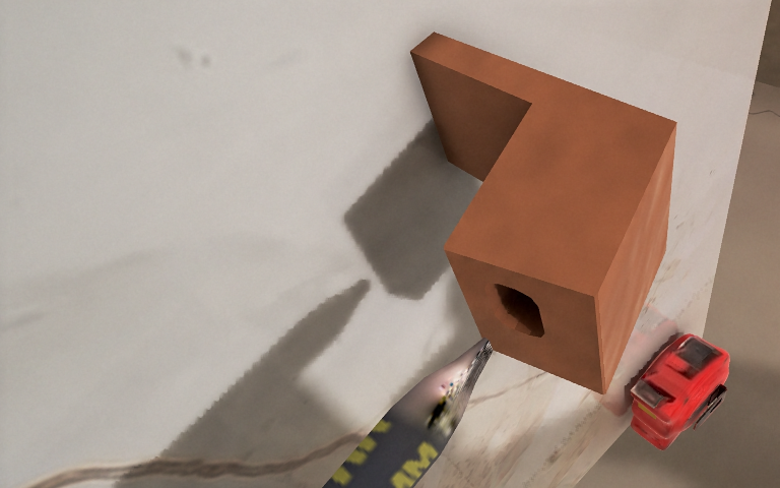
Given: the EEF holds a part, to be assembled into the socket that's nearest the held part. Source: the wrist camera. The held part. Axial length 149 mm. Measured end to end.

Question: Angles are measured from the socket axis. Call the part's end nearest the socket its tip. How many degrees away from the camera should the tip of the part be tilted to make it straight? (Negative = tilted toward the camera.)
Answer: 4°
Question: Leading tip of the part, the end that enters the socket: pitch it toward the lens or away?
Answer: Away
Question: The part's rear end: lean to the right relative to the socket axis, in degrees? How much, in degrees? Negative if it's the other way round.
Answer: -11
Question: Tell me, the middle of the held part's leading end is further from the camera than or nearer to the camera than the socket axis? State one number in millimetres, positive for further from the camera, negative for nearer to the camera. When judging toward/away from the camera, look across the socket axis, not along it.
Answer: 8
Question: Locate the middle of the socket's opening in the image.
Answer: [515, 311]
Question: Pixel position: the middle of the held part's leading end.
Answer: [488, 344]
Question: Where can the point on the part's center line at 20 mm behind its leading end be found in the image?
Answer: [411, 436]
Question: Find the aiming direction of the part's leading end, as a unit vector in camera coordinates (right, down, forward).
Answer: [0.67, -0.69, 0.26]
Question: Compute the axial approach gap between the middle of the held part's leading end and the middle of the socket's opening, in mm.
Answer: 4 mm
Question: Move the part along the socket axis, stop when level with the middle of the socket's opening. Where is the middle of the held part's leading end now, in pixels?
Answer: [499, 324]
